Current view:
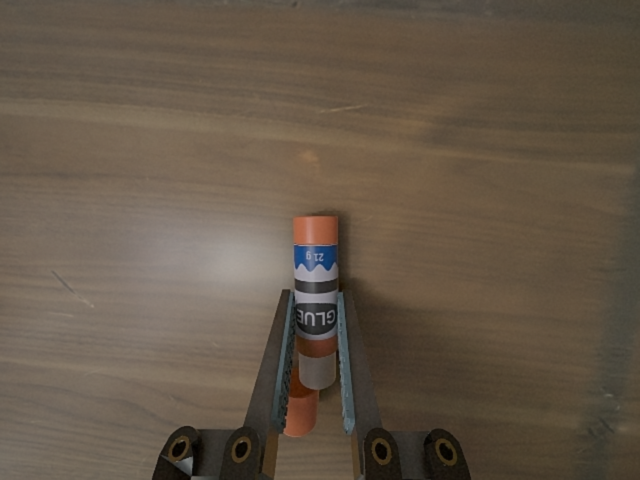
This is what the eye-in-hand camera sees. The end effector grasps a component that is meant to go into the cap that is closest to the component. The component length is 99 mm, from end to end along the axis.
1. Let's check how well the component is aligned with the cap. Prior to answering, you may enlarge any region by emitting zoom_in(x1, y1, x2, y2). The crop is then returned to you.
zoom_in(230, 250, 440, 460)
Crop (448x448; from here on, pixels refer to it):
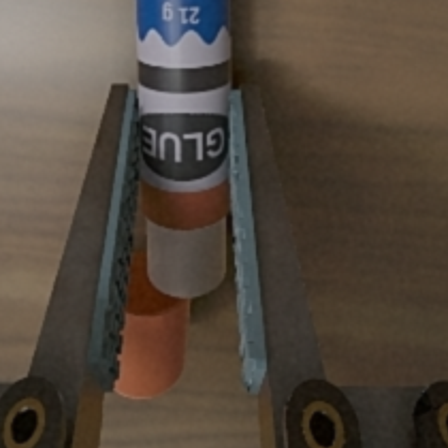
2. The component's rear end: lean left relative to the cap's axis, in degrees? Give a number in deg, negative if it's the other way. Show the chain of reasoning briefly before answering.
Leading end at [186, 267]
50 mm back along its center line: [184, 101]
If it were straight, that would be at [199, 101]
The difference has a component of 14.7 px left
At about 3.5 px/mm, that's 14.7 / 3.5 = 4.2 mm
Its rear end leans asin(4.2 / 50) = 5° that way, so its leading end points right
Final answer: 5
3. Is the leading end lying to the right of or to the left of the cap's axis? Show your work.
Leading end at [186, 267], cap at [148, 280]
Gap along the axis ≈ 6.0 mm
Pushed straight in, it lands at [185, 286]
Its miss has a component of 37.3 px right
Scale that way ≈ 3.38 px/mm
Offset = 37.3 / 3.38 = 11.0 mm
Final answer: Right
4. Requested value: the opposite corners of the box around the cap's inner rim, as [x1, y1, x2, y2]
[108, 253, 186, 312]
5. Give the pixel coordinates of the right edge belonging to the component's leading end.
[225, 266]
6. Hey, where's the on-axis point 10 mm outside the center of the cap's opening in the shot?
[150, 248]
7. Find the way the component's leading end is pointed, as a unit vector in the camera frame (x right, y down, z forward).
[0.01, 1.00, 0.08]
